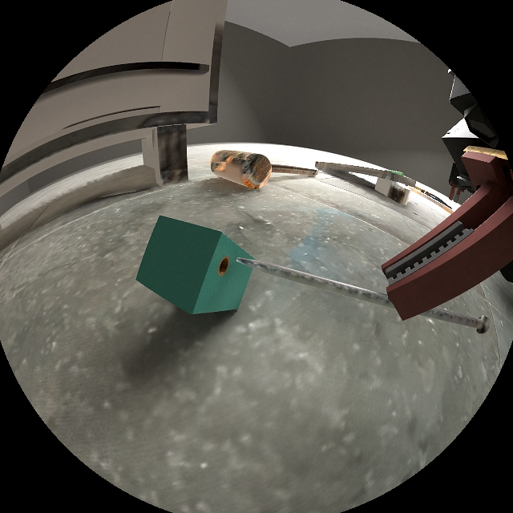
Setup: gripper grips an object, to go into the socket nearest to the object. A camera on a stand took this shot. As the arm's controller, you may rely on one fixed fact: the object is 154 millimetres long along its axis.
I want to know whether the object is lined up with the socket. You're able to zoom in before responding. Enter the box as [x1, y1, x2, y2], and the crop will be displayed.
[200, 200, 300, 300]
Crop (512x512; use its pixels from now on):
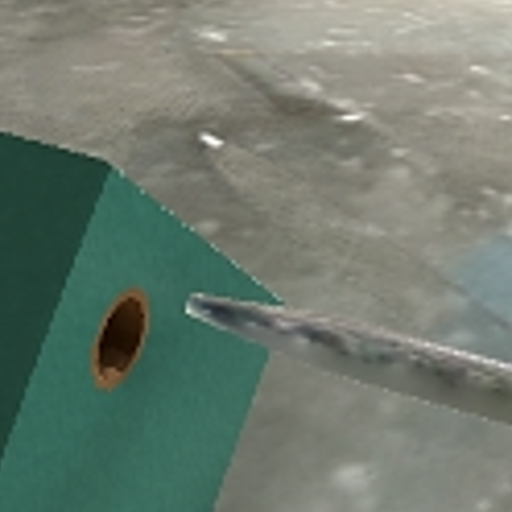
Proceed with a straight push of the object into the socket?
No. Tilt the object's back end 2° toward the bottom of the picture, pivoting on its leading end. Shift the object 5 mm toward the bottom of the picture and 8 mm nearer to the camera. Then guide it straight in.
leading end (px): (191, 304)
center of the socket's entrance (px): (121, 339)
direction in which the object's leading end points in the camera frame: [-0.92, -0.25, 0.31]
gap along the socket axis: 1 mm
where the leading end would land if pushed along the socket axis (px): (177, 299)
